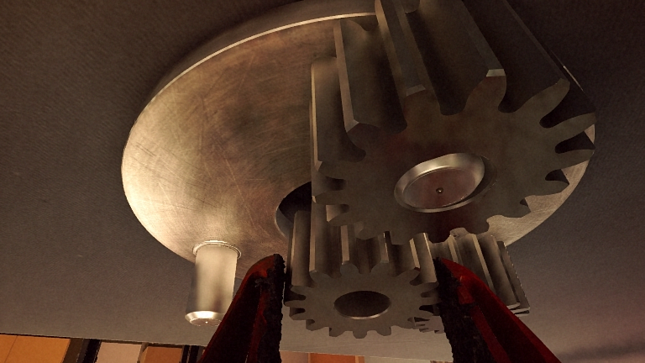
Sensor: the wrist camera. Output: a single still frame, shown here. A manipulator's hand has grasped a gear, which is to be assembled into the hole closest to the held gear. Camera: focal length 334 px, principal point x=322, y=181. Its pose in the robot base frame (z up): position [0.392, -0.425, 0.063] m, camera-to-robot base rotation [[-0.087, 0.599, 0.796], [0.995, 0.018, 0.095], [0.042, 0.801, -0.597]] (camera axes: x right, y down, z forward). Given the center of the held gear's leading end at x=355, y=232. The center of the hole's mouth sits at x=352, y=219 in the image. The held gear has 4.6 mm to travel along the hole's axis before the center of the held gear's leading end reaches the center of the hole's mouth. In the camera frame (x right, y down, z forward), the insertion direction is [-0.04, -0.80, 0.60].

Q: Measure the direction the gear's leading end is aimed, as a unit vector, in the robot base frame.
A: [0.18, 0.06, -0.98]
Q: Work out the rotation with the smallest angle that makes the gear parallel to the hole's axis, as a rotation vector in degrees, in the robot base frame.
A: [-3, 11, 0]
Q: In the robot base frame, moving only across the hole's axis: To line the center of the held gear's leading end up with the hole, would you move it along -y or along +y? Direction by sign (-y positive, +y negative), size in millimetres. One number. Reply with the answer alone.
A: +0.5
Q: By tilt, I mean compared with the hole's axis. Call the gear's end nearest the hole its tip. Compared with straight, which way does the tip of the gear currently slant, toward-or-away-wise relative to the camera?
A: Away from the camera
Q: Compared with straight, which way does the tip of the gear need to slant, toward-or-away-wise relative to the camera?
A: Toward the camera
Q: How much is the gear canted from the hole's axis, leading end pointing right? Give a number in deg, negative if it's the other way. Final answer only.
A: +0.9
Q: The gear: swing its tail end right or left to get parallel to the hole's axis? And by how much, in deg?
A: 0.9° right
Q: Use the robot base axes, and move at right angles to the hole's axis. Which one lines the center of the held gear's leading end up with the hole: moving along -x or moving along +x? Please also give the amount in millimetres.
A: 0.3 mm -x
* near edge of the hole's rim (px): x=347, y=173
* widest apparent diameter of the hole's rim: 155 px
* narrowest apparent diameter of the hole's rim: 78 px
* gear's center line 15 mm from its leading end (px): x=359, y=272
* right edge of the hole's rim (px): x=430, y=211
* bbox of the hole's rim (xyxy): [275, 173, 430, 252]
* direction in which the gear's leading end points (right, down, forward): [0.00, -0.68, 0.74]
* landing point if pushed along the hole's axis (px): x=353, y=220
